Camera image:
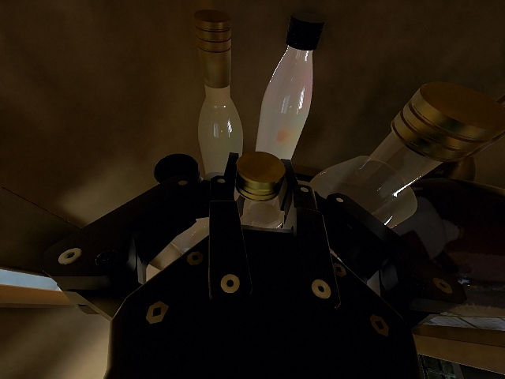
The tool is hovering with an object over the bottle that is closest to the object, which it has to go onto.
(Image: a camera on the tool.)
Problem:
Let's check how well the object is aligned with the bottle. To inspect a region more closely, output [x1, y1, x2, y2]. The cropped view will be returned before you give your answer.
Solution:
[210, 130, 340, 260]
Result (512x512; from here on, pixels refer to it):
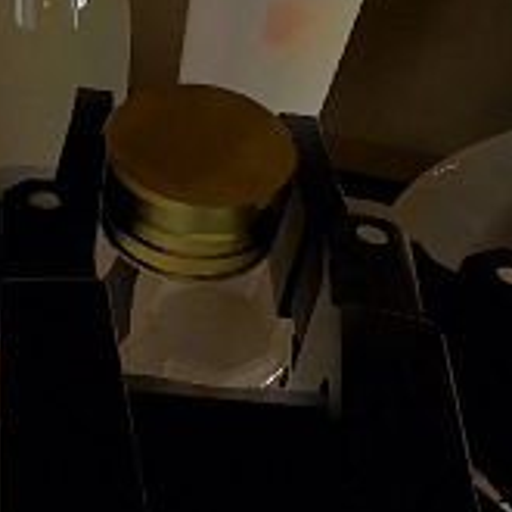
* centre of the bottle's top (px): (220, 303)
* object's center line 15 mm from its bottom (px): (199, 152)
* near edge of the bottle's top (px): (202, 384)
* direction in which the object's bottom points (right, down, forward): [-0.11, 0.67, 0.73]
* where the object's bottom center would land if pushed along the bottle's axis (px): (184, 231)
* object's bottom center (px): (188, 212)
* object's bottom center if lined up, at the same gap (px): (225, 285)
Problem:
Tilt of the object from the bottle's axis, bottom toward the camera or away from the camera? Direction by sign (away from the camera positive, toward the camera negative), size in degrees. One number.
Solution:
-9
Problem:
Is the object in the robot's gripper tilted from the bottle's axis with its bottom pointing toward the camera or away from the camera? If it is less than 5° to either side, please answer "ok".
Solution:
toward
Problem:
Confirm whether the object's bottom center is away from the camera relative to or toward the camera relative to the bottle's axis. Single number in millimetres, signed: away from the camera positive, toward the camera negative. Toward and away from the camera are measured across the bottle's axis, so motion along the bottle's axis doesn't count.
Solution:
13.5
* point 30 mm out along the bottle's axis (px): (250, 207)
